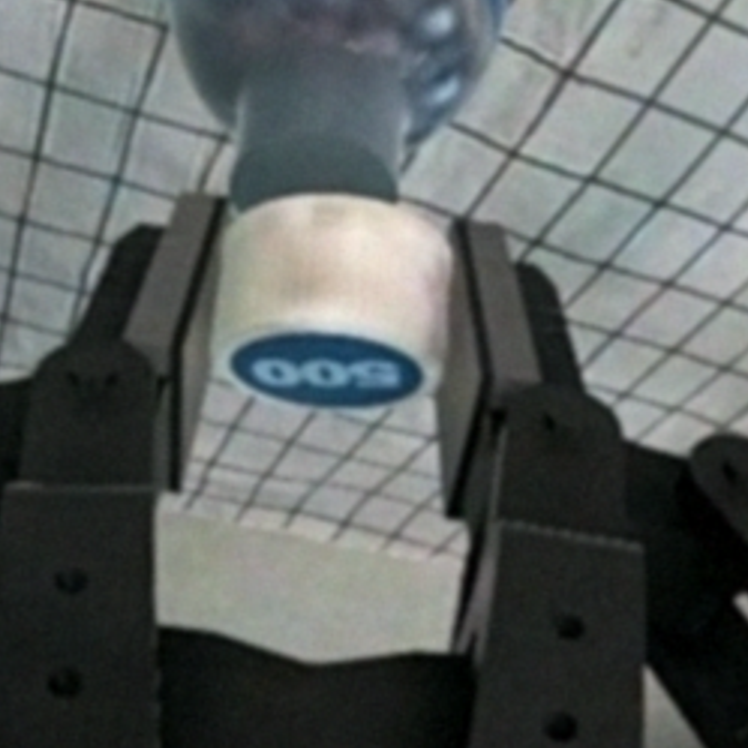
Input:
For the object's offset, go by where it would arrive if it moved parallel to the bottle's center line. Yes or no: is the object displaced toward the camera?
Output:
Yes
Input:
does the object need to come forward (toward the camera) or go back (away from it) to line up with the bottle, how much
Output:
back, 2.5 mm
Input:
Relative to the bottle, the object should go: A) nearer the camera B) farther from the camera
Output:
B
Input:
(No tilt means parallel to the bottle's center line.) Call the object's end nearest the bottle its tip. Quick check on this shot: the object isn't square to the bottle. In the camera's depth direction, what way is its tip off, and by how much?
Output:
Toward the camera, 9.6°
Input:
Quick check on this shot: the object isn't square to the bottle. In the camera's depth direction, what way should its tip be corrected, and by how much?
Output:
Away from the camera, 9.6°
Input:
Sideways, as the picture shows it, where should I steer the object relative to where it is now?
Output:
Further left
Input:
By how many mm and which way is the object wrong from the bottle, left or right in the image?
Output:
4.1 mm right
